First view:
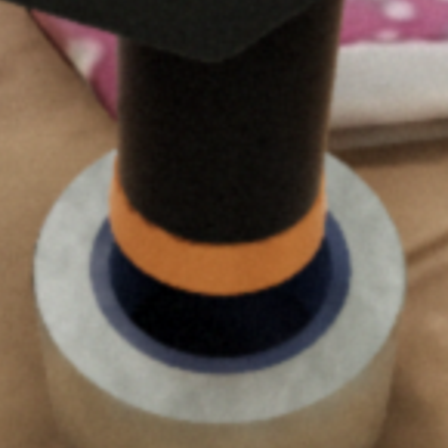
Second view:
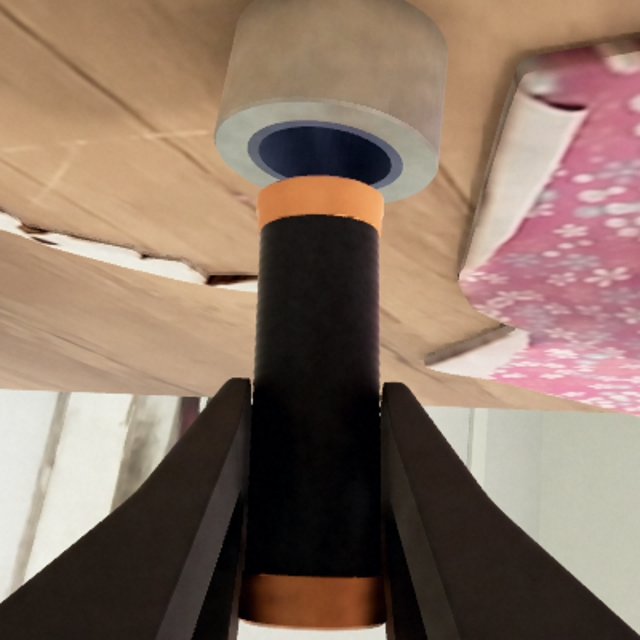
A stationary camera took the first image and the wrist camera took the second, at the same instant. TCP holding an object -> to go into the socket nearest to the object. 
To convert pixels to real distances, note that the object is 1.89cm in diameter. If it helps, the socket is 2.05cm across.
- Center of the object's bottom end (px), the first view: (217, 218)
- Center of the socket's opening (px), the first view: (221, 264)
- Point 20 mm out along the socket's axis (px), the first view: (221, 118)
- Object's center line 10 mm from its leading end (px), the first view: (222, 134)
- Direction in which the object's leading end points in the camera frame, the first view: [-0.14, 0.64, 0.75]
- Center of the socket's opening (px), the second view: (324, 159)
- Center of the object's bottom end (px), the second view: (320, 197)
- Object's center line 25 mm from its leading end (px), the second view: (316, 365)
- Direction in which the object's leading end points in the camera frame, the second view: [0.02, -0.94, 0.35]
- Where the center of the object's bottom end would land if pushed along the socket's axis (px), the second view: (325, 159)
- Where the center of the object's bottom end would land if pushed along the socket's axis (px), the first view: (218, 262)
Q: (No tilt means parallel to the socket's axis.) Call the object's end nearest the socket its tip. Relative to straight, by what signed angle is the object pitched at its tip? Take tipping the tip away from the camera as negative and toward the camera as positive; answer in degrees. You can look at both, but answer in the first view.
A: +7°
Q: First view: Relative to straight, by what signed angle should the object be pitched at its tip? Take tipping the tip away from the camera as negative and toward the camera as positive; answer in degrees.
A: -7°
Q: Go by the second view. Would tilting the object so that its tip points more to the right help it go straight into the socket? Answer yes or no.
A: yes
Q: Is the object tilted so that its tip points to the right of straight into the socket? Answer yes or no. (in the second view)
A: no
